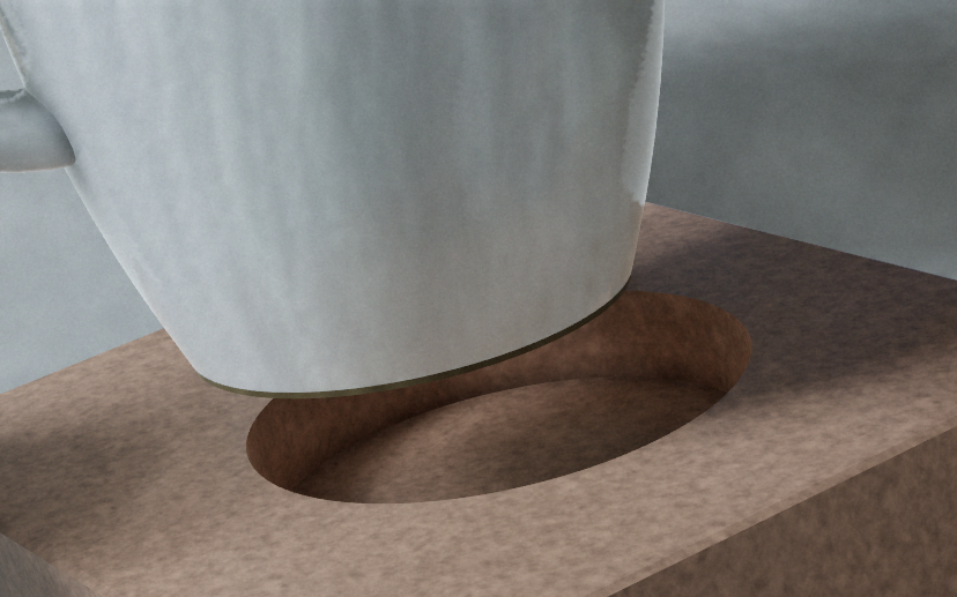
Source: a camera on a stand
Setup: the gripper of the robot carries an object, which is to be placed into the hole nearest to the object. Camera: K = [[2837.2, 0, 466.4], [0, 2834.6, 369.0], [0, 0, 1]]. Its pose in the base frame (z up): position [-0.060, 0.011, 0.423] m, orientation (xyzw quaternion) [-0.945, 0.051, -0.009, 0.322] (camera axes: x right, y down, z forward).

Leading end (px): (412,313)
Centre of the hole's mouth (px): (497,389)
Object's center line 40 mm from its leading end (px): (347,32)
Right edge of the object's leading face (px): (633,263)
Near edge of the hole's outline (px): (522,486)
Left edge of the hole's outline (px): (246,447)
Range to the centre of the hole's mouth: 39.6 cm
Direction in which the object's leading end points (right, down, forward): [0.21, 0.92, 0.33]
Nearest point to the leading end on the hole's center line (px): (474,290)
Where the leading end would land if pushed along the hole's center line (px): (435,412)
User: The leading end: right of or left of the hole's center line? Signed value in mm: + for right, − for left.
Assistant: -9.0
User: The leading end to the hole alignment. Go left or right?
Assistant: Right
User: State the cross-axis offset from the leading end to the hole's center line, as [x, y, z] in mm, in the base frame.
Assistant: [8.9, 3.6, -0.8]
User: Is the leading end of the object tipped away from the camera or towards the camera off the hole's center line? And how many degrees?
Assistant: Towards, 1°
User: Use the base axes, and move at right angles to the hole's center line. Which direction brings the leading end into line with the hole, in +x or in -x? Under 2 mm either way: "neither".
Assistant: +x
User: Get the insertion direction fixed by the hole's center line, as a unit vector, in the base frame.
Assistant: [0.14, -0.53, -0.84]
